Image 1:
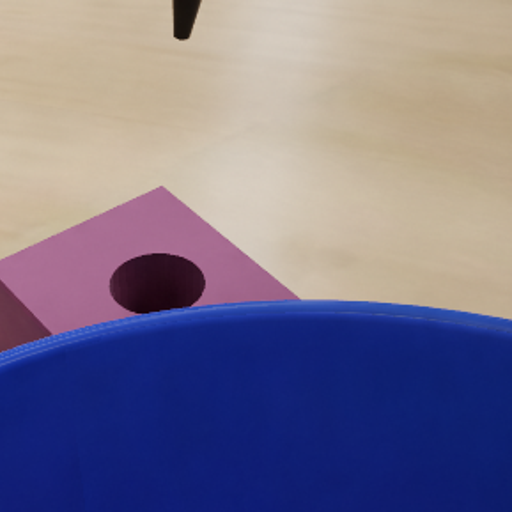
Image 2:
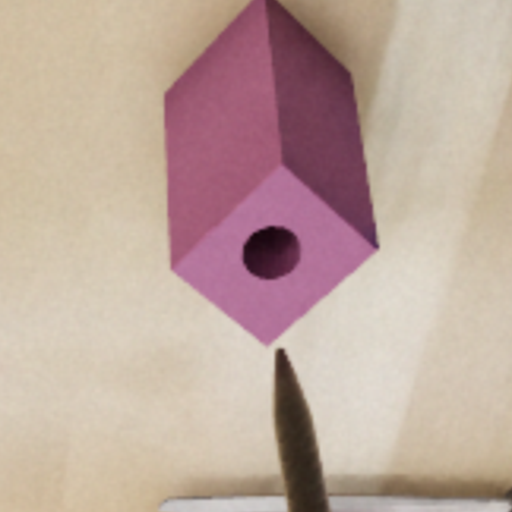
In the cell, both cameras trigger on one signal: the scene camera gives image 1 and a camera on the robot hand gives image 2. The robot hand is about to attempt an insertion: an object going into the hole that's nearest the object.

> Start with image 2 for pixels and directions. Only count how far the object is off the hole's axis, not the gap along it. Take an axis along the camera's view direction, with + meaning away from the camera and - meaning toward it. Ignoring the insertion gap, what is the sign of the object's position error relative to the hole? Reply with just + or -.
-
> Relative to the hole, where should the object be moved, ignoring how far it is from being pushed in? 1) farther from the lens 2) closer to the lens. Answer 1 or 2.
1
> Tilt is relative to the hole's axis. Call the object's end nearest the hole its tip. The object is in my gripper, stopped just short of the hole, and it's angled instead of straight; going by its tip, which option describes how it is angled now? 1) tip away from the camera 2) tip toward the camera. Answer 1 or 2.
1
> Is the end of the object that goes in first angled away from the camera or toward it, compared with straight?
away
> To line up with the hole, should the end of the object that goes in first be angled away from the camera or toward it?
toward
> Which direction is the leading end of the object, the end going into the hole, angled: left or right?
left
